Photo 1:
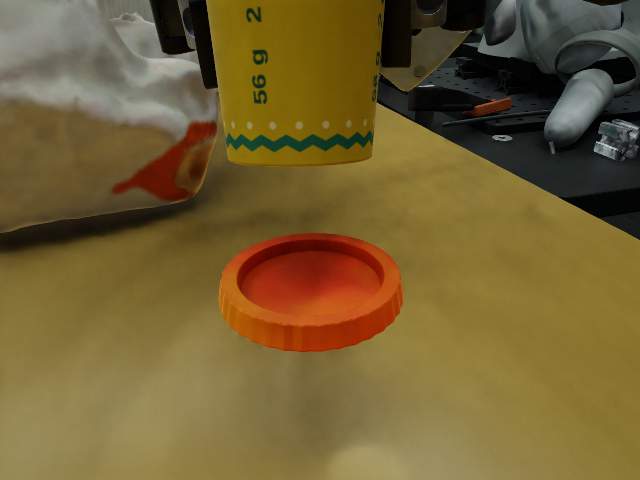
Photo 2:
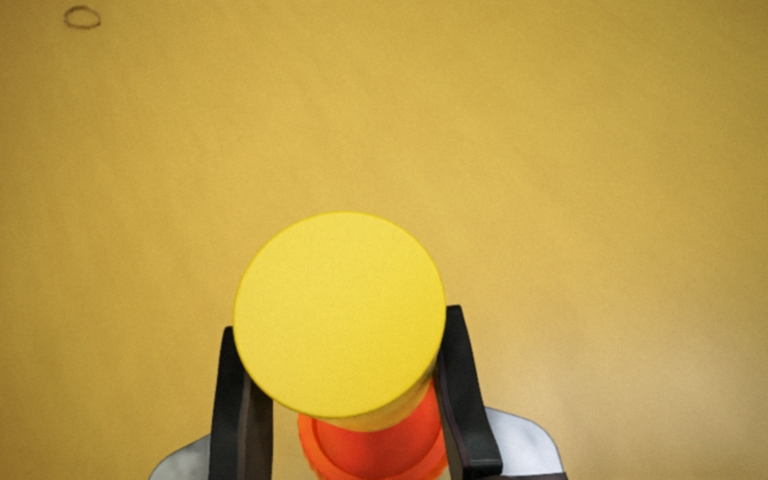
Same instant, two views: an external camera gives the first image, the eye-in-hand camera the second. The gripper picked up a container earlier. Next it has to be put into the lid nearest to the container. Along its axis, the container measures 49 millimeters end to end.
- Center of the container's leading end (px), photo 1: (300, 158)
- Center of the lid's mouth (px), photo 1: (310, 272)
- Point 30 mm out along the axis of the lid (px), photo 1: (307, 166)
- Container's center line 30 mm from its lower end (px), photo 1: (296, 25)
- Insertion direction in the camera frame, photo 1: [0.02, 0.89, 0.46]
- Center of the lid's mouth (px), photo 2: (376, 410)
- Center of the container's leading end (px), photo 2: (366, 363)
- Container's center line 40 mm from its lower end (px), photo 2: (344, 320)
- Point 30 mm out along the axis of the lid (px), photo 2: (361, 368)
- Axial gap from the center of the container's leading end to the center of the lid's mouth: 32.0 mm
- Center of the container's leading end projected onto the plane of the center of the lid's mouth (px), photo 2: (381, 409)
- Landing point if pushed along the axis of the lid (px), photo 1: (304, 272)
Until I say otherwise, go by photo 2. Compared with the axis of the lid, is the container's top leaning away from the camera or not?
No
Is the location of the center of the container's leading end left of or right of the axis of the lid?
Right
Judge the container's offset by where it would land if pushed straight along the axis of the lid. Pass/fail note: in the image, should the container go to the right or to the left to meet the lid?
To the left
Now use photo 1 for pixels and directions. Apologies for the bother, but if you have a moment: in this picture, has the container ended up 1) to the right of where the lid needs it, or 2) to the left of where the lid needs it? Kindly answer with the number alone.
2
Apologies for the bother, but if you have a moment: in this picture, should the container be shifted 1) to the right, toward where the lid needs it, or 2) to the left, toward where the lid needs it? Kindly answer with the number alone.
1
